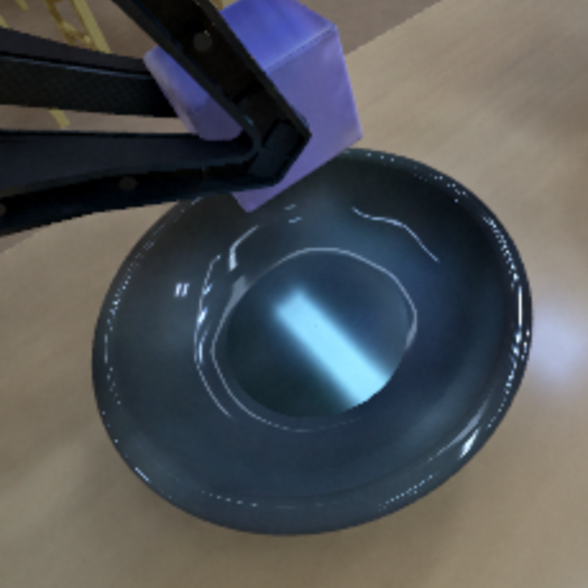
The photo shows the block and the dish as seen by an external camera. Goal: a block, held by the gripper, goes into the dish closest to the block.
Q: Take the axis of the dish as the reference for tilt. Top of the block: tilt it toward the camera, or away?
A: Away

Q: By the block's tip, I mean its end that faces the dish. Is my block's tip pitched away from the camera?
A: Yes.

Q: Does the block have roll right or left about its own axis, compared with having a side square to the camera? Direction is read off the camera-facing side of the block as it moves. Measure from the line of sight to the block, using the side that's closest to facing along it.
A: Right

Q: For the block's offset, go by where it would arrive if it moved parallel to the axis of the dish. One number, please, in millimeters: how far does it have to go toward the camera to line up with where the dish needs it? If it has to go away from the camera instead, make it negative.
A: +31.2 mm

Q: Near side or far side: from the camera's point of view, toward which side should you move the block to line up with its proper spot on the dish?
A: Near side
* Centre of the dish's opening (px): (301, 283)
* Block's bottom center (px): (280, 147)
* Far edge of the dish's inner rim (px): (271, 164)
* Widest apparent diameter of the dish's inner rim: 398 px
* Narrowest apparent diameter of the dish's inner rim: 330 px
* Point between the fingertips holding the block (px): (257, 109)
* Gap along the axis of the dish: 12.3 mm
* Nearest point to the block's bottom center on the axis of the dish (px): (291, 246)
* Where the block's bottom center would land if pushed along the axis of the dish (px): (290, 185)
